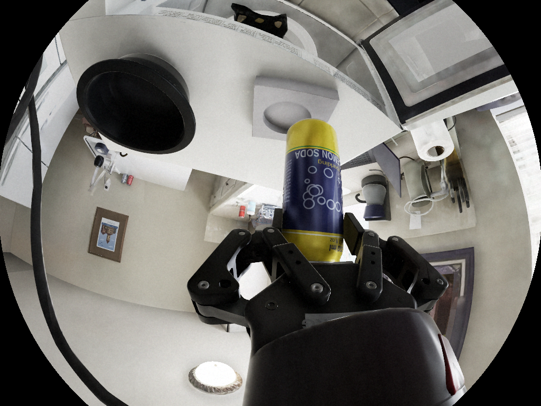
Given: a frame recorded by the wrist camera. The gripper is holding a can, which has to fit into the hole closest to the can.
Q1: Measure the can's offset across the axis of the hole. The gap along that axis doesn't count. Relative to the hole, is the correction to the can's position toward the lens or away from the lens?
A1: Away from the lens
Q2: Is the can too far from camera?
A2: No
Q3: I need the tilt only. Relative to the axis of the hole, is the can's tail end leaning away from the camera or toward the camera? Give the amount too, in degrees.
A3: Toward, 1 deg
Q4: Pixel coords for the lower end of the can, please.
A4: (311, 132)
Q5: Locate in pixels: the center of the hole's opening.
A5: (286, 119)
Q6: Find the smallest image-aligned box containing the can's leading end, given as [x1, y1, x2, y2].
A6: [289, 117, 333, 145]
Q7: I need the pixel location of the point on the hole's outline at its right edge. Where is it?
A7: (311, 120)
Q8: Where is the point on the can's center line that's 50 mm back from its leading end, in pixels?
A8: (312, 169)
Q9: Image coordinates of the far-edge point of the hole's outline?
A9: (287, 134)
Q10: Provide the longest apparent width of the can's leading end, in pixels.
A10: 43 px
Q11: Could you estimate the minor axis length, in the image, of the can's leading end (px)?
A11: 28 px
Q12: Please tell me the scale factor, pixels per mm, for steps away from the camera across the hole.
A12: 0.5
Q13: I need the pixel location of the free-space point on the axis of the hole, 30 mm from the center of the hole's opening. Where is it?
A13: (285, 136)
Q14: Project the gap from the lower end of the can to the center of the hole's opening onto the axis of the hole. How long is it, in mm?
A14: 27.1 mm
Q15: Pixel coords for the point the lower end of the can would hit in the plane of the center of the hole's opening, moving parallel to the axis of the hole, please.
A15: (311, 116)
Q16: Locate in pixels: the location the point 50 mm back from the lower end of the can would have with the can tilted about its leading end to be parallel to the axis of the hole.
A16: (311, 169)
